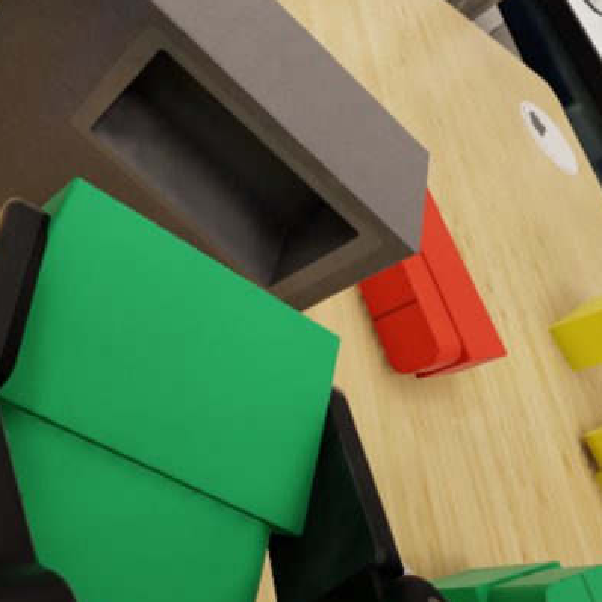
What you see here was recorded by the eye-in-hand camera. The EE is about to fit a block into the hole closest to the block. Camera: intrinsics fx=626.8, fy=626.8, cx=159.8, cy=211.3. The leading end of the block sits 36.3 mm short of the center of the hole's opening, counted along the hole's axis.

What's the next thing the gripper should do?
Tilt the block's back end 7 deg left and 17 deg toward the camera, pivoting on its leading end. Shift the block 2 mm left and 1 mm away from the camera. Then guide it straight in.
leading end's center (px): (177, 281)
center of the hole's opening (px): (220, 180)
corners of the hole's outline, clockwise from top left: (161, 46), (361, 234), (267, 288), (88, 129)
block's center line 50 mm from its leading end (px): (85, 542)
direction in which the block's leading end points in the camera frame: [0.32, -0.81, 0.49]
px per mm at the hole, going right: 4.0
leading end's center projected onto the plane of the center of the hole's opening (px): (227, 182)
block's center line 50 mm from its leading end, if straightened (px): (62, 509)
